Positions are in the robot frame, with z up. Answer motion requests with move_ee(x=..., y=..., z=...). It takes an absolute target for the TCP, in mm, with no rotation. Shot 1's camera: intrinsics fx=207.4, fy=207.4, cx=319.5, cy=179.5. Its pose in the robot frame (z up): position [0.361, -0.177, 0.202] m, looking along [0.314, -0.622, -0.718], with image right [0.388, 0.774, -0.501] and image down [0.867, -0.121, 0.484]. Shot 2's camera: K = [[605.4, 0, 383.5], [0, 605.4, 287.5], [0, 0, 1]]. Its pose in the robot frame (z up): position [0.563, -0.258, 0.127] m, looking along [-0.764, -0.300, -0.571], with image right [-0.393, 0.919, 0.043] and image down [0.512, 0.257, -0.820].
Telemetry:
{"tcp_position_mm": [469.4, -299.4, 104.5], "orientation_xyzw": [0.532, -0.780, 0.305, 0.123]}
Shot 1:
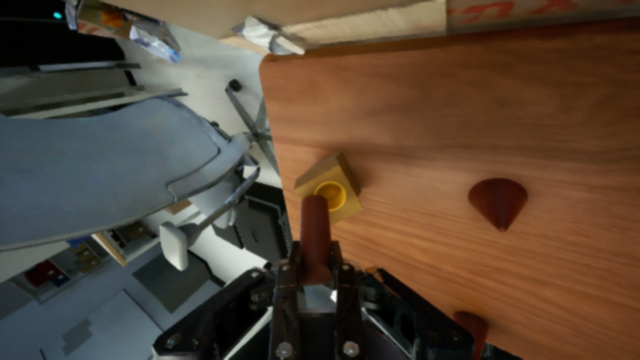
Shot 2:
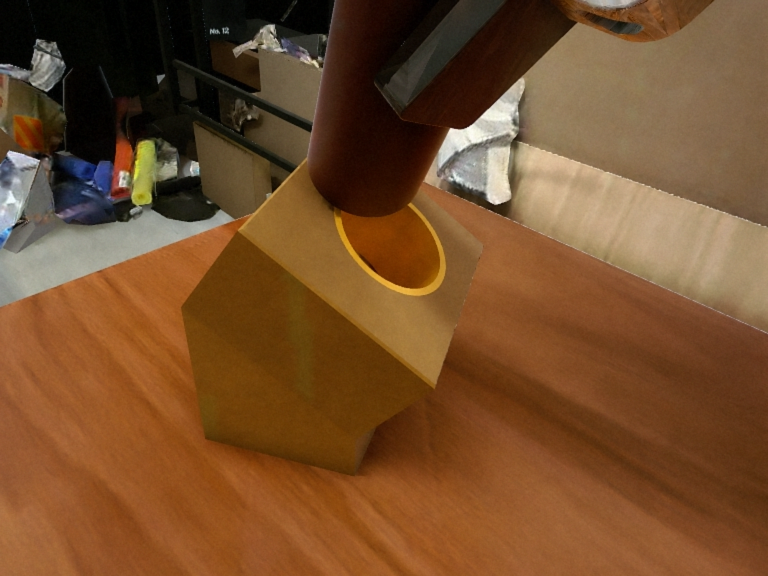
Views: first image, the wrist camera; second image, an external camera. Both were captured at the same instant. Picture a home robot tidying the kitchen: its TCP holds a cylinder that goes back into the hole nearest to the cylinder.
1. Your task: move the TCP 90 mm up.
move_ee(x=469.4, y=-299.4, z=194.5)

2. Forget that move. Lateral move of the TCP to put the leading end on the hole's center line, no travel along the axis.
move_ee(x=472.0, y=-286.5, z=95.1)
